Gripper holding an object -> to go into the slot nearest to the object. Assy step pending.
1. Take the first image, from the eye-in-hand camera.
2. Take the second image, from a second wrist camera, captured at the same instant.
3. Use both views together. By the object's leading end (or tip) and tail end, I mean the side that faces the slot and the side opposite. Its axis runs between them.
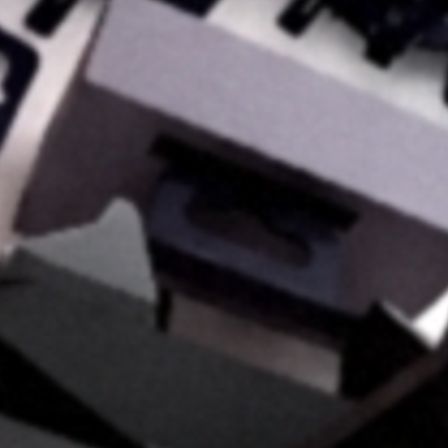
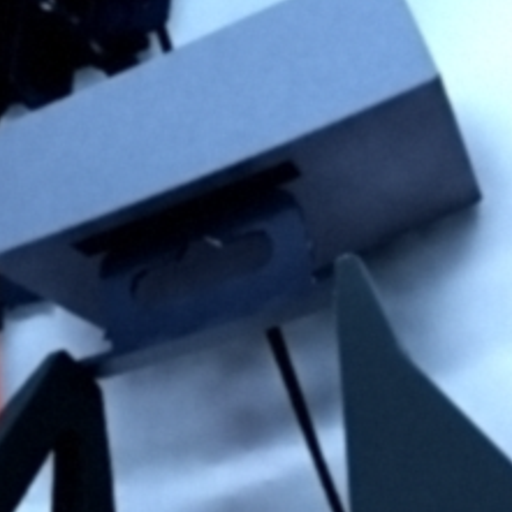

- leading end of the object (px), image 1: [254, 195]
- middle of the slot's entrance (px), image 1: [255, 184]
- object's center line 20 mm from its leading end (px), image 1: [241, 270]
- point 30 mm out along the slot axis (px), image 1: [236, 301]
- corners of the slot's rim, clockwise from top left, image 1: [159, 132], [361, 215], [345, 233], [147, 152]
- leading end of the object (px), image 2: [192, 220]
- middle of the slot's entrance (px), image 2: [183, 212]
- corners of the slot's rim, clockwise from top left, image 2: [69, 244], [290, 159], [302, 175], [87, 257]
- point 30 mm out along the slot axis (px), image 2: [211, 360]
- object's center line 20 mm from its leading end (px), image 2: [210, 315]
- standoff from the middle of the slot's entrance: 1.0 mm
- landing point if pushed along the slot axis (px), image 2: [191, 215]
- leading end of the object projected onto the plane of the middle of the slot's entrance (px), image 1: [254, 191]
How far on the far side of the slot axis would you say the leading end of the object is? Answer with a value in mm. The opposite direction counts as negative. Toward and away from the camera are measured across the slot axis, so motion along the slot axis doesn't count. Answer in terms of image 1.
2.3
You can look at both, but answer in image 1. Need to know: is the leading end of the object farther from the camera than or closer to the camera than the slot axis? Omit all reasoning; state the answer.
farther
